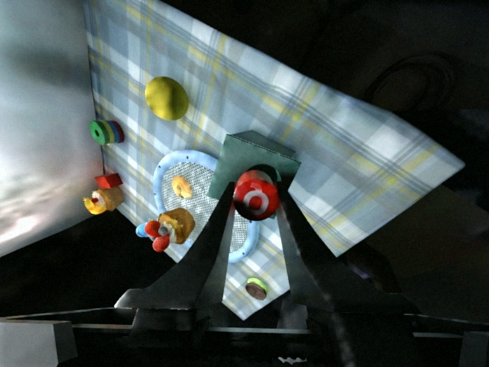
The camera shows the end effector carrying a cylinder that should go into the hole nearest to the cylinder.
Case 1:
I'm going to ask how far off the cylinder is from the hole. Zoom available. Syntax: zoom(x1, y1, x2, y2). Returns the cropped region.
zoom(200, 140, 300, 240)
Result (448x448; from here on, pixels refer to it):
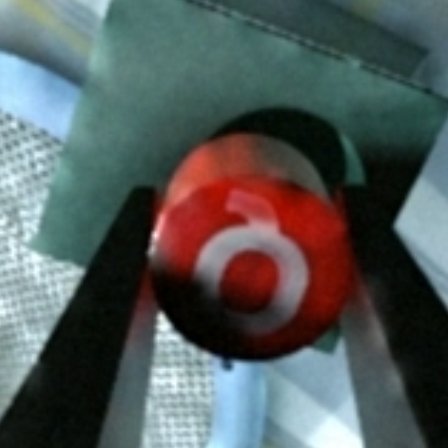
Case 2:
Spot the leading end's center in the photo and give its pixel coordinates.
(245, 211)
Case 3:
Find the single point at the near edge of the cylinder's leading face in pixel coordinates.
(228, 134)
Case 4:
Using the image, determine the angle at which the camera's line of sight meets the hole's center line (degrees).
17.5
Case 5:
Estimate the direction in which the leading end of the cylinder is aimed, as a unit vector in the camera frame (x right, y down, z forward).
[0.04, -0.29, 0.96]
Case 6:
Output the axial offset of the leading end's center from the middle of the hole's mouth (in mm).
1.2
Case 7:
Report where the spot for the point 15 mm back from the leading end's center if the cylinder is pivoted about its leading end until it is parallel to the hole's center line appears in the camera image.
(249, 239)
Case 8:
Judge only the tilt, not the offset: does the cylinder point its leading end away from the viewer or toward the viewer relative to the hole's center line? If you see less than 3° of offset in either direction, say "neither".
neither
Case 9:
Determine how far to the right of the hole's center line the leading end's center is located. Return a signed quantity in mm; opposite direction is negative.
-6.1
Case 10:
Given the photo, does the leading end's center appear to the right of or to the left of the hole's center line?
Left
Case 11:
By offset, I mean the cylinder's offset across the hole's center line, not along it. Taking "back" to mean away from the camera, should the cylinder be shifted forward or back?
forward
